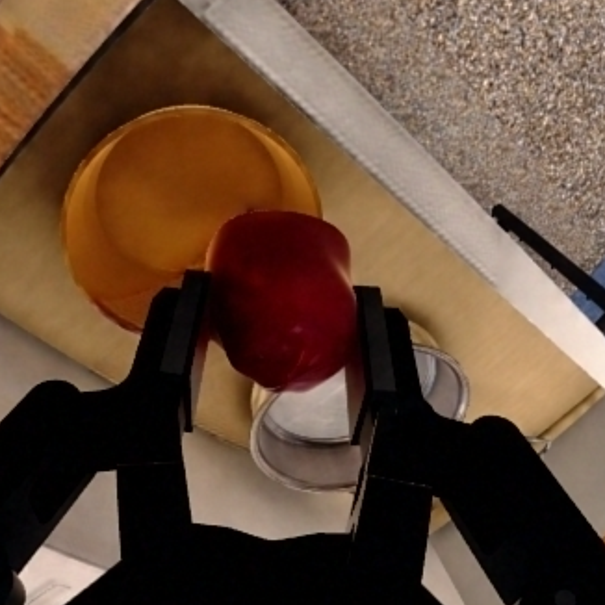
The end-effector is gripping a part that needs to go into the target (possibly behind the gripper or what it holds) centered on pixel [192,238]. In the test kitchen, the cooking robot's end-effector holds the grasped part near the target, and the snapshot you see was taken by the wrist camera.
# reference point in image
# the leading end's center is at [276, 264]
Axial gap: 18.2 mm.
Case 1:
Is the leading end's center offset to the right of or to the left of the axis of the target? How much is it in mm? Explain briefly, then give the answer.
Leading end at [276, 264], target at [192, 238]
Gap along the axis ≈ 18.2 mm
Pushed straight in, it lands at [265, 235]
Its miss has a component of 71.0 px to the right
Scale that way ≈ 3.22 px/mm
Offset = 71.0 / 3.22 = 22.0 mm
Answer: 22.0 mm right

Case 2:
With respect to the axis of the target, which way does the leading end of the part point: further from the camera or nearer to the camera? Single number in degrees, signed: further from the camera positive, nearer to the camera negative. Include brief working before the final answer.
If it were straight, the part would be seen about 32° from end-on
It's seen about 41° from end-on
Its rear end leans 41 - 32 = 9° further from the camera, so its leading end points nearer to the camera
Answer: -9

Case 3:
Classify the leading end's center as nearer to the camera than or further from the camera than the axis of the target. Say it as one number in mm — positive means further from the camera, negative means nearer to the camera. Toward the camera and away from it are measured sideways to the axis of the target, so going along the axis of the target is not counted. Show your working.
Leading end at [276, 264], target at [192, 238]
Gap along the axis ≈ 18.2 mm
Pushed straight in, it lands at [265, 235]
Its miss has a component of 14.3 px further from the camera
Scale that way ≈ 2.83 px/mm
Offset = 14.3 / 2.83 = 5.1 mm
Answer: 5.1

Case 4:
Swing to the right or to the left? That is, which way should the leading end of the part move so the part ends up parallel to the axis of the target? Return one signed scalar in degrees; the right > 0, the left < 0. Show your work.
Leading end at [276, 264]
30 mm back along its center line: [288, 341]
If it were straight, that would be at [300, 324]
The difference has a component of 15.0 px to the left
At about 4.05 px/mm, that's 15.0 / 4.05 = 3.7 mm
Its rear end leans asin(3.7 / 30) = 7° that way, so its leading end points to the right
Answer: -7

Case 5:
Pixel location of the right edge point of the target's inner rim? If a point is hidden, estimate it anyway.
[315, 207]

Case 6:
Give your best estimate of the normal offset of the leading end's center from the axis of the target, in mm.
22.6
